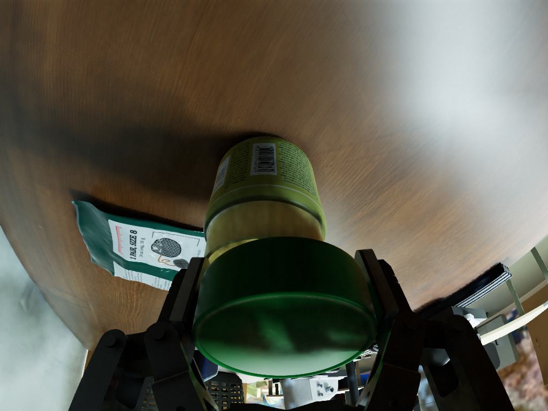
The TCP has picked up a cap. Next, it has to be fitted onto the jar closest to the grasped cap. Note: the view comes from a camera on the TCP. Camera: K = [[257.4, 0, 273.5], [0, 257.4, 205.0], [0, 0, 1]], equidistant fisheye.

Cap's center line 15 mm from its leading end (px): [284, 331]

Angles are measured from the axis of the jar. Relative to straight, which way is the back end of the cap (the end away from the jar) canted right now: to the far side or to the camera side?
Camera side

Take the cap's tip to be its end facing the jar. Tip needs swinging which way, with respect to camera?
Toward the camera.
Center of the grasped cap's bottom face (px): [283, 300]

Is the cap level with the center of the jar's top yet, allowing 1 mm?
No
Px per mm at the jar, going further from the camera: 1.0
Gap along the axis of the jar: 19 mm
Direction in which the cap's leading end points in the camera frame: [0.00, -0.52, 0.85]
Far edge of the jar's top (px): [266, 300]
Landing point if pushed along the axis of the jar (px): [281, 261]

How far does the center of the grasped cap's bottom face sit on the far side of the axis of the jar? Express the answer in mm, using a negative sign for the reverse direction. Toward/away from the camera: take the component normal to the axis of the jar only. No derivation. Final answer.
-12

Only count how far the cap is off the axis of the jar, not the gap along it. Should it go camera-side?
No.

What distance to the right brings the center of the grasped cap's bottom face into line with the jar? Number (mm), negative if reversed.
-8
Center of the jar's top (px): [264, 274]
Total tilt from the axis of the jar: 13°
